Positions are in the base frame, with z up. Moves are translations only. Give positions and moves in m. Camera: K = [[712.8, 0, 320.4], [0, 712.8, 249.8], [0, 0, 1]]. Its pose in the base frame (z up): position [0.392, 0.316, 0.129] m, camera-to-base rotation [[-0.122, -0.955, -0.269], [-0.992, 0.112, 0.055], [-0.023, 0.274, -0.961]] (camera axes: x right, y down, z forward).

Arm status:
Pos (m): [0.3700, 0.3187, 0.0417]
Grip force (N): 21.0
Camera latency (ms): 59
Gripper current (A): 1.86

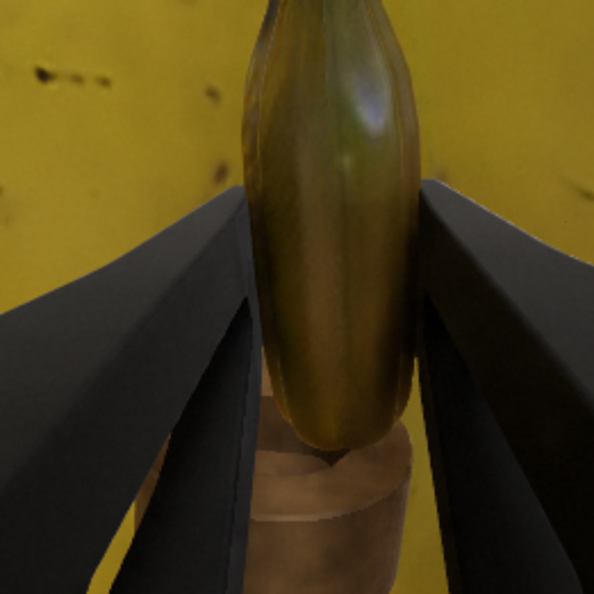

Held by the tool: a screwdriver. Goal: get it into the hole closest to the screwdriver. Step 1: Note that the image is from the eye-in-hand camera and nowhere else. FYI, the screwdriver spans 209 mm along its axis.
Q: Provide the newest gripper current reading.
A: 1.86 A

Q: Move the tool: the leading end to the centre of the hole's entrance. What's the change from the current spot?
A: [-0.0036, 0.0104, -0.0068]
